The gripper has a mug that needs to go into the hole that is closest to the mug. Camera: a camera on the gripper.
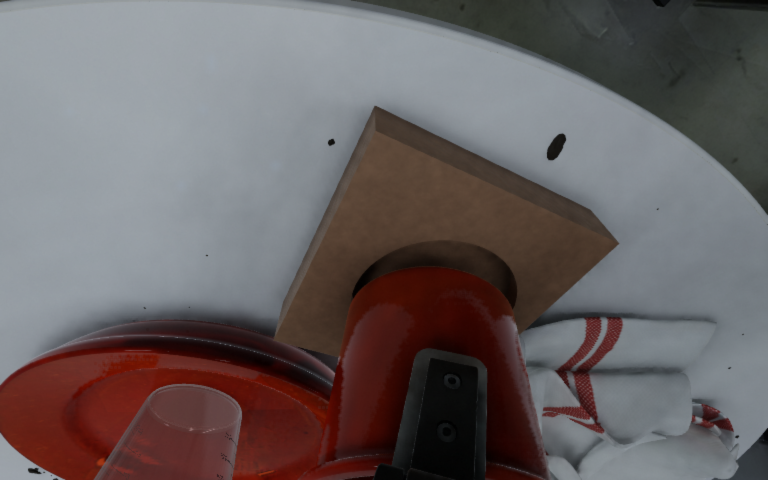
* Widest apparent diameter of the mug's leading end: 157 px
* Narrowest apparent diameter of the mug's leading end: 96 px
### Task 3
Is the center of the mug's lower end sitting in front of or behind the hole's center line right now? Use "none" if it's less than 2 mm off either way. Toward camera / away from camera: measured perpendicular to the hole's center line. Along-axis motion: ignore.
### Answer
none
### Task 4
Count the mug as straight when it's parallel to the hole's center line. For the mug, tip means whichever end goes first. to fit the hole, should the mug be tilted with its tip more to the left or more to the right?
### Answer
left
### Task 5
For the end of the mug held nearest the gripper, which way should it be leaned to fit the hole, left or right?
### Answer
right
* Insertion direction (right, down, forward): [-0.03, -0.61, 0.79]
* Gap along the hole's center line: 7.2 mm
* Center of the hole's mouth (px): [433, 305]
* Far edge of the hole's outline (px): [441, 353]
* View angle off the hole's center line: 48.4°
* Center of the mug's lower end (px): [428, 318]
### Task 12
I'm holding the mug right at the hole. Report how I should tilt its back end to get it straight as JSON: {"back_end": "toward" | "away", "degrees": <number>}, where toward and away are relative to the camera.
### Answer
{"back_end": "toward", "degrees": 2.6}
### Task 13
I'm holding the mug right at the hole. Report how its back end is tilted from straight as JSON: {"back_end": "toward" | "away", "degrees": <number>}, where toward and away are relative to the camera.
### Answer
{"back_end": "away", "degrees": 2.6}
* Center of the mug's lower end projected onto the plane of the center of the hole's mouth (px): [427, 307]
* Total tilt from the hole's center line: 7.7°
